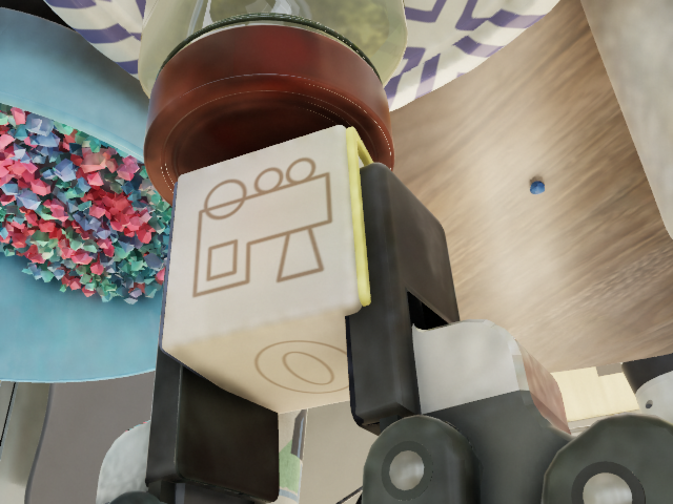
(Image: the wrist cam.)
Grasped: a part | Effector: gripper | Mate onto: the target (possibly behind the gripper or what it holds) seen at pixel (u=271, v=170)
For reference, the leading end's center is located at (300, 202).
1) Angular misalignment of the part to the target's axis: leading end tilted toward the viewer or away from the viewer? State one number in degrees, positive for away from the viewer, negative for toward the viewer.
0
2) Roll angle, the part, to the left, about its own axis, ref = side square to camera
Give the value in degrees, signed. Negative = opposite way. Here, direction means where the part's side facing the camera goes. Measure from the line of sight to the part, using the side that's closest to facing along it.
23
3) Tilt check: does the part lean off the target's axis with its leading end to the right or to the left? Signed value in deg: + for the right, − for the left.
-1
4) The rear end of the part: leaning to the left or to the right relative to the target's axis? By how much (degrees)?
right, 1°
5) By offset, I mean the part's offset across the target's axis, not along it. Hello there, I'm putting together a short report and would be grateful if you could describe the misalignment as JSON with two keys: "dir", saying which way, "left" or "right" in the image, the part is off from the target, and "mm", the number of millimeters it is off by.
{"dir": "right", "mm": 5.0}
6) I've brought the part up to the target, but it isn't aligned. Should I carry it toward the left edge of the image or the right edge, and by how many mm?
The left edge, 5.0 mm
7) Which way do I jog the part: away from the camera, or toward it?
away
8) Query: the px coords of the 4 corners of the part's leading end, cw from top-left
(173, 174), (351, 117), (410, 227), (261, 266)
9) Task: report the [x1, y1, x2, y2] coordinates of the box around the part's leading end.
[173, 117, 410, 266]
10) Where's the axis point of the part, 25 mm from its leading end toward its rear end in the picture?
(303, 338)
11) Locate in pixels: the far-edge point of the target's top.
(272, 241)
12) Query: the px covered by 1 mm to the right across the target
5.7
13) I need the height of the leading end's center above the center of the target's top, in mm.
8.9 mm
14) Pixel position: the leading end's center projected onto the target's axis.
(270, 210)
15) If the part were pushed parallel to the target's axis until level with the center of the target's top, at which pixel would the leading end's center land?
(299, 161)
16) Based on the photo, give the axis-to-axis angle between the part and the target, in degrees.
1°
